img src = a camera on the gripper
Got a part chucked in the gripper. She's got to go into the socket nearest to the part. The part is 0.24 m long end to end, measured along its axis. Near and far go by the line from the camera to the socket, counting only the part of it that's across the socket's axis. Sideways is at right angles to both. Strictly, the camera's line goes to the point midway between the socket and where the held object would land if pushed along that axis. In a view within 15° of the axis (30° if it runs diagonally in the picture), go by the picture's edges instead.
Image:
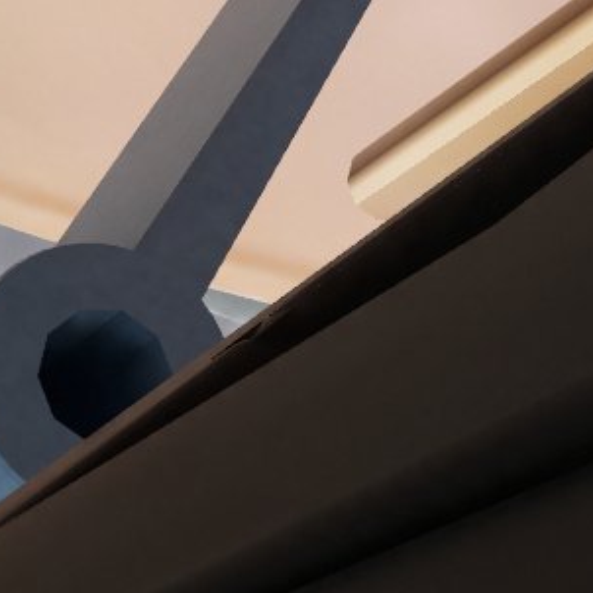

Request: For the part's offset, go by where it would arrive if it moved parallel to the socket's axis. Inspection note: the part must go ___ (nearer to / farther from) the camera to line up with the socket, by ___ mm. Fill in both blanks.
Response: Nearer to, 8.9 mm

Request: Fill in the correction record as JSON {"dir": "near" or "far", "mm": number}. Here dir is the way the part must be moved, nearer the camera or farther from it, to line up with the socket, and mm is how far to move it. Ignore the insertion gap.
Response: {"dir": "near", "mm": 8.9}

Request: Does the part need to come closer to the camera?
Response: Yes.

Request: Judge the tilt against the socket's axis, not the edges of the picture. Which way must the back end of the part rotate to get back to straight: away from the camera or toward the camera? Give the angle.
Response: Away from the camera, 11°

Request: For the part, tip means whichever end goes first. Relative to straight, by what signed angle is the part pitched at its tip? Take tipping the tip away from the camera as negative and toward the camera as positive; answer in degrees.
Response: -11°

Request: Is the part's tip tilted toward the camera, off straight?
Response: No.
